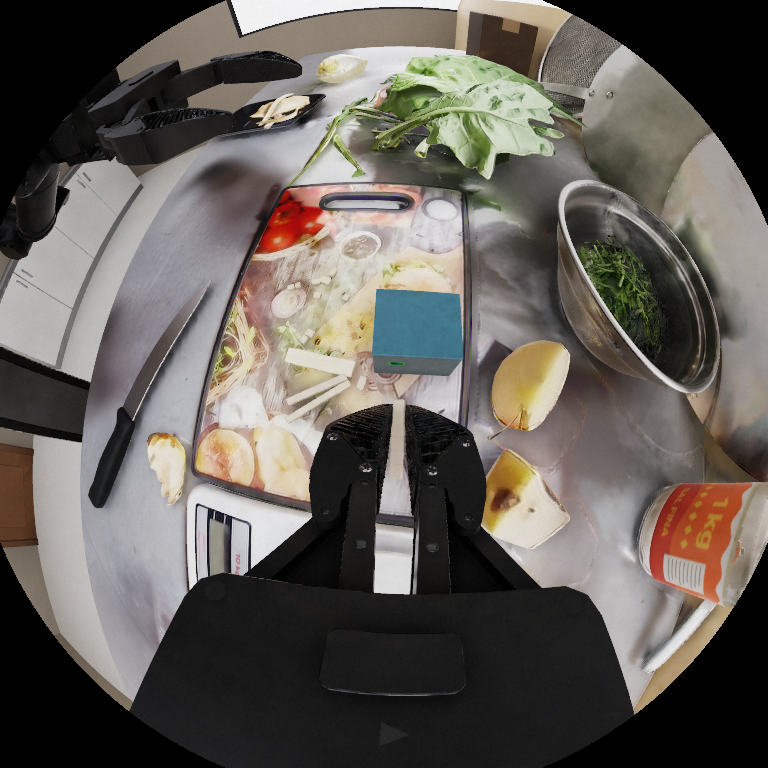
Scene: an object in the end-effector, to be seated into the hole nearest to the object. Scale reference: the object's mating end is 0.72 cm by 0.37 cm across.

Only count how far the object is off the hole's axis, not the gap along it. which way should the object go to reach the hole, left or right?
left

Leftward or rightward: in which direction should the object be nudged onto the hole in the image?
Leftward

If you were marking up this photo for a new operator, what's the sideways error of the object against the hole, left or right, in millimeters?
Right, 2.8 mm
